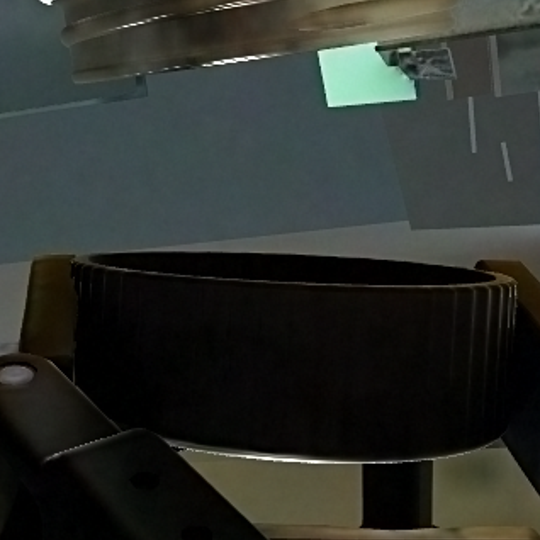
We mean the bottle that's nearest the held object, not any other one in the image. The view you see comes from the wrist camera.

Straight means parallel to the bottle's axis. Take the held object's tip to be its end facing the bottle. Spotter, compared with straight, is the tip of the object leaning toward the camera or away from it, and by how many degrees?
Away from the camera, 8°
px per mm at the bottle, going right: 6.6
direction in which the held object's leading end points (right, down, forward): [0.03, -1.00, -0.06]
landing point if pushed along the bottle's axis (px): (261, 57)
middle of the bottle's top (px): (258, 57)
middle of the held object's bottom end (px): (285, 264)
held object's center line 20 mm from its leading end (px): (279, 390)

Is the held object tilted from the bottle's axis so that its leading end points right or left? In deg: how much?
9° right

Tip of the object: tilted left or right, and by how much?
Right by 9°
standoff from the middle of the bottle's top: 32 mm
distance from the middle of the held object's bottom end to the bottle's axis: 3 mm
